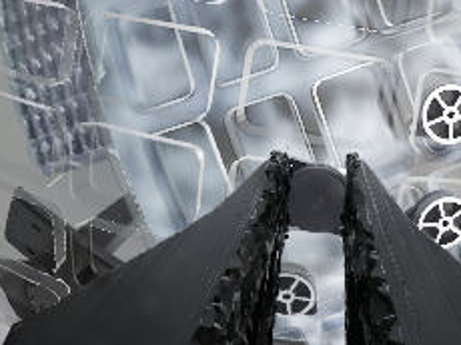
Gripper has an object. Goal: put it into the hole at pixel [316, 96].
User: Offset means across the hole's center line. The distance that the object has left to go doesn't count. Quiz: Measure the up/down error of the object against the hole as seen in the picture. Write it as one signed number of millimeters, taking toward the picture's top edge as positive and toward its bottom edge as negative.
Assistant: -27.3 mm
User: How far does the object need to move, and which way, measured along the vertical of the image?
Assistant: 27.3 mm toward the top
